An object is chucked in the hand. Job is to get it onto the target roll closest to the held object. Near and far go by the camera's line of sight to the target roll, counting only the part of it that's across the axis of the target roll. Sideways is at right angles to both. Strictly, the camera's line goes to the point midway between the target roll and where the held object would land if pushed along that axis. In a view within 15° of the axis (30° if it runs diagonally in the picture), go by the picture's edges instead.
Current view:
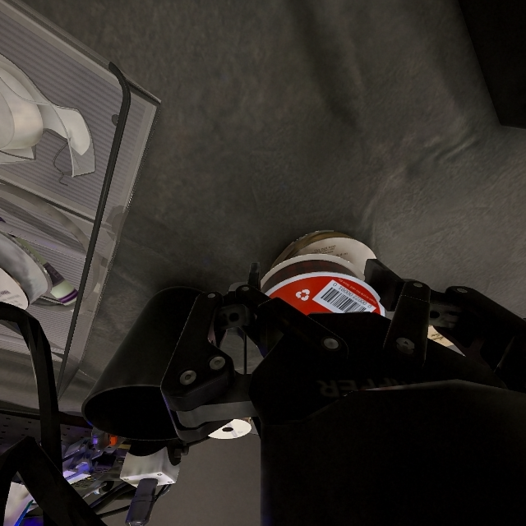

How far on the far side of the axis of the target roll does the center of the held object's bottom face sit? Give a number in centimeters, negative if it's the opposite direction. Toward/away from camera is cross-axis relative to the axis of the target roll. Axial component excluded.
-0.43
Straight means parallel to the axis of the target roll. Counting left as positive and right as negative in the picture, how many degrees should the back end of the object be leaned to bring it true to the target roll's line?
-4°
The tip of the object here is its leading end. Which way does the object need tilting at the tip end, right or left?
Left
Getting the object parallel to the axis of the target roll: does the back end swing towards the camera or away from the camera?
Away
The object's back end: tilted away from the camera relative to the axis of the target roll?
No
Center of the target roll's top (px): (312, 288)
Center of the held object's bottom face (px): (310, 305)
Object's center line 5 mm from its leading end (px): (311, 309)
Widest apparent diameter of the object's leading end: 118 px
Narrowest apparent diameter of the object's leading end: 90 px
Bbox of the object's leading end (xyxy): [252, 253, 370, 345]
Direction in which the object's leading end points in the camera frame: [0.02, -0.47, 0.88]
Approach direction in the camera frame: [-0.07, -0.52, 0.85]
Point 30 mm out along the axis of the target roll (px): (322, 310)
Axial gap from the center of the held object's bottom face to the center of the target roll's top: 2.40 cm
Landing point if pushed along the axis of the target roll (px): (303, 288)
